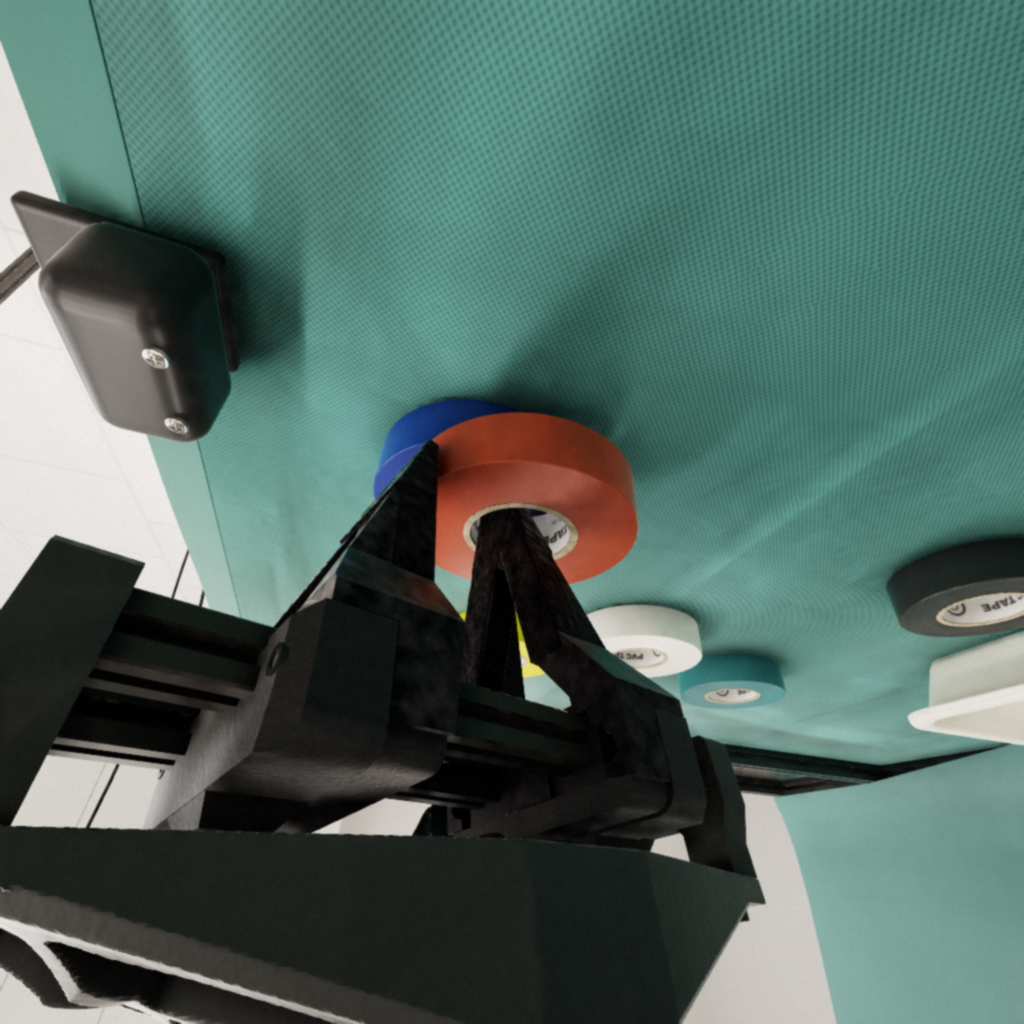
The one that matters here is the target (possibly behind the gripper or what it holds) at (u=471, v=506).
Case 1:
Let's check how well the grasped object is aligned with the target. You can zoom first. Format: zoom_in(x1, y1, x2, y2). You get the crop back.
zoom_in(270, 140, 890, 760)
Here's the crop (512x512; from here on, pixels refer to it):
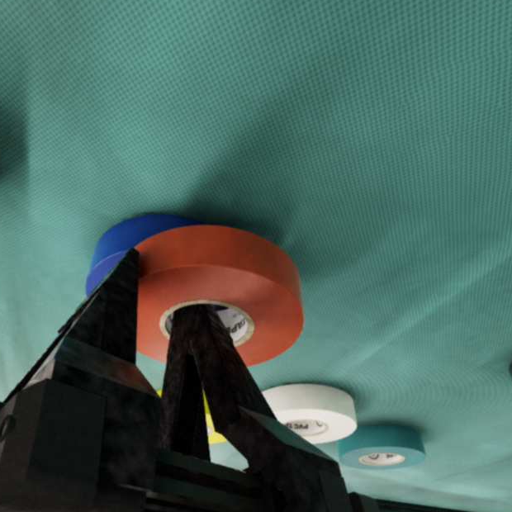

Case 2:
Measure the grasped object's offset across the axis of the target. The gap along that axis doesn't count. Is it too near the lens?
Yes

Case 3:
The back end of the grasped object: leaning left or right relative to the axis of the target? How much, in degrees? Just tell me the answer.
right, 0.6°

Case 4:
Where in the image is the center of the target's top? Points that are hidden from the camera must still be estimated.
(166, 302)

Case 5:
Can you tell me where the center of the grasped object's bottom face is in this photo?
(208, 289)

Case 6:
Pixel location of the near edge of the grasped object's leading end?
(219, 224)

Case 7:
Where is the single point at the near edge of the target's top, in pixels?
(167, 247)

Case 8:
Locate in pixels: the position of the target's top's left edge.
(84, 295)

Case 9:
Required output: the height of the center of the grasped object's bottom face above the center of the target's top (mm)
2.4 mm

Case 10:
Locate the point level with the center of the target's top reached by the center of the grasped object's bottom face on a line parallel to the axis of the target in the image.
(208, 285)
